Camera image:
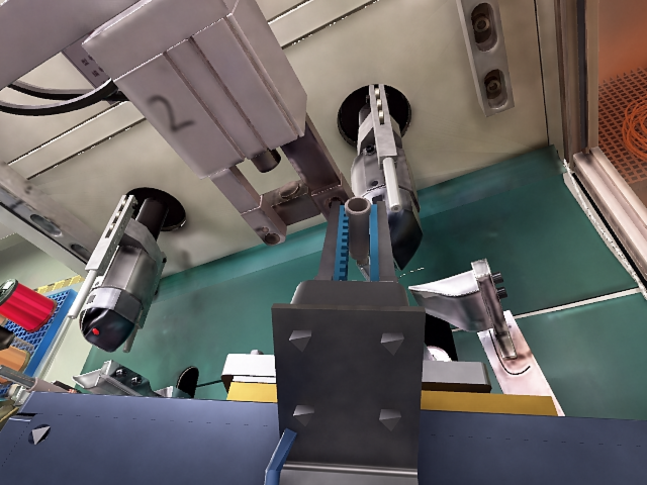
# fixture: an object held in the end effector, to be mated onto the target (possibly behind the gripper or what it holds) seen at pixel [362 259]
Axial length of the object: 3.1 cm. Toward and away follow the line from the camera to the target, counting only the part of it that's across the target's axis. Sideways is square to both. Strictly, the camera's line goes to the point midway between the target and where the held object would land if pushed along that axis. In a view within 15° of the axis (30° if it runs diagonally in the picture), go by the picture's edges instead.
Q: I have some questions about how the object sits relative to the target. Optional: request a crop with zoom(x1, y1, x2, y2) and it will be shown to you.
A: zoom(310, 190, 420, 300)
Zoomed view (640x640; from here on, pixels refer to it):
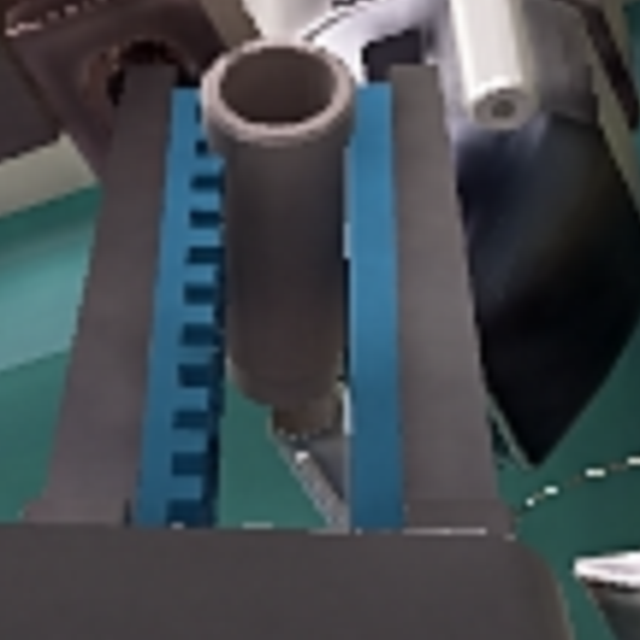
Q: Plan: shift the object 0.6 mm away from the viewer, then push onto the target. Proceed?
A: Not yet. That move goes the wrong way. Swing the object's rear end 20° to the left and 9° away from the viewer, pivoting on its leading end. Shift the object 0.6 mm toward the viewer. Then push it straight on.
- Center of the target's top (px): (304, 405)
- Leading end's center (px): (284, 364)
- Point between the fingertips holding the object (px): (282, 164)
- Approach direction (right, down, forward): [0.44, 0.61, 0.66]
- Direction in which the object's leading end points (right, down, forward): [0.08, 0.67, 0.74]
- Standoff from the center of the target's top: 4.6 mm
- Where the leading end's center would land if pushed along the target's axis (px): (306, 398)
